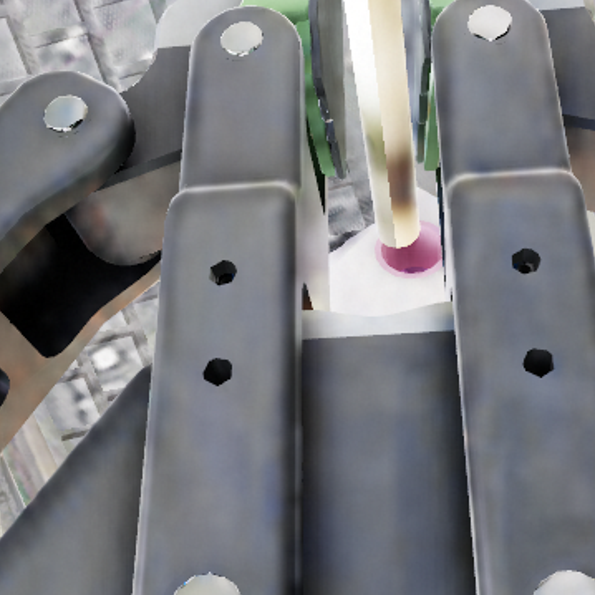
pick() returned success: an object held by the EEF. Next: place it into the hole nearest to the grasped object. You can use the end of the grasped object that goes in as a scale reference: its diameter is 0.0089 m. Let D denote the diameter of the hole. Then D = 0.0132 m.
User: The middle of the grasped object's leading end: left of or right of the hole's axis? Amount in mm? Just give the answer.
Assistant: Left, 2 mm

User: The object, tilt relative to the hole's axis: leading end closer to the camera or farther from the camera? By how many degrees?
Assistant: Farther, 4°

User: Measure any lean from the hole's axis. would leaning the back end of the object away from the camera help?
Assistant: yes

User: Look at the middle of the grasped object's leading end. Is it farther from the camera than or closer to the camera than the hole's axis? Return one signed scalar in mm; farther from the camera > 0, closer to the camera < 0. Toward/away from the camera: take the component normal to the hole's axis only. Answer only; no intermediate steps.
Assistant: 0
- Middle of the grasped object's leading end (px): x=398, y=230
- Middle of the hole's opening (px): x=412, y=248
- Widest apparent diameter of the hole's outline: 63 px
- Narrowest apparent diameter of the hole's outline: 48 px
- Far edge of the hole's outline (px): x=409, y=224
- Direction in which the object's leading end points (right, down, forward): [0.11, 0.58, 0.80]
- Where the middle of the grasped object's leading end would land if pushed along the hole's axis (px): x=400, y=249
